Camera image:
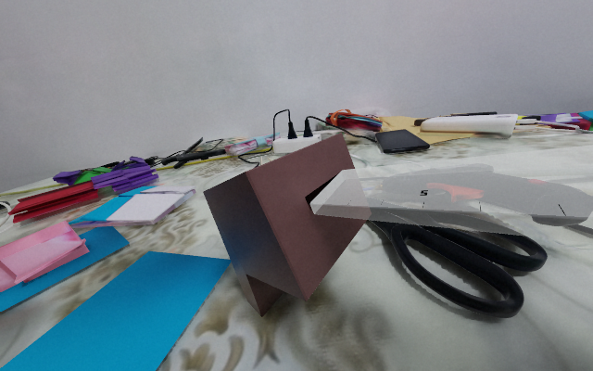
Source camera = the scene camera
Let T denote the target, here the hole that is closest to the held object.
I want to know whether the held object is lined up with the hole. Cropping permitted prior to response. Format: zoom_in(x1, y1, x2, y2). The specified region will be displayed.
zoom_in(240, 20, 580, 360)
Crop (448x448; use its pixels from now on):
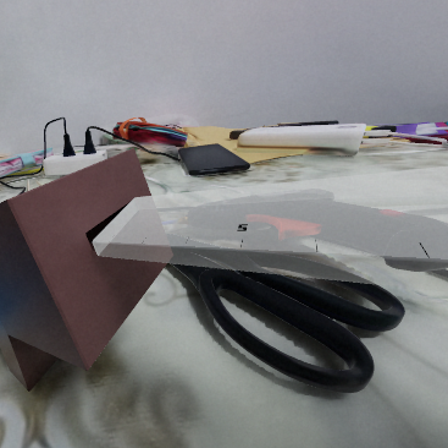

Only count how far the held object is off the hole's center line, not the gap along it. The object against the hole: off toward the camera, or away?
toward the camera

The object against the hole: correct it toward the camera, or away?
away

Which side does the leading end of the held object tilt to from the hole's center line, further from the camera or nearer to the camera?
nearer

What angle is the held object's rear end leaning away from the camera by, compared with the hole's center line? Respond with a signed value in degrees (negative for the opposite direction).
+4

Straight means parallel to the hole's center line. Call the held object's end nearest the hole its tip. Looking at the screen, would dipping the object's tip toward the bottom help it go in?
Yes

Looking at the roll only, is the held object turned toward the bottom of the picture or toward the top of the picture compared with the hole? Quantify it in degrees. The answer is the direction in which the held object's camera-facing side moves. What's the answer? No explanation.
down, 7°

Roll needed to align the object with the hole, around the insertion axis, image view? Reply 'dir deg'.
cw 7

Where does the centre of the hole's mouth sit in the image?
(116, 221)

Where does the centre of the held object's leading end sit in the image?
(117, 223)

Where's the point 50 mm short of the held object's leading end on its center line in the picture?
(341, 219)

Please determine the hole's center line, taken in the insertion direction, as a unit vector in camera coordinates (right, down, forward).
[-0.66, 0.16, 0.74]

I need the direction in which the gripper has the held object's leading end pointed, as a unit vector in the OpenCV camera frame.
[-0.72, 0.03, 0.69]

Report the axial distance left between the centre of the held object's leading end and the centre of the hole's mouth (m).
0.002 m

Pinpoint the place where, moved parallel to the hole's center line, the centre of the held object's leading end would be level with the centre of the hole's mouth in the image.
(113, 224)
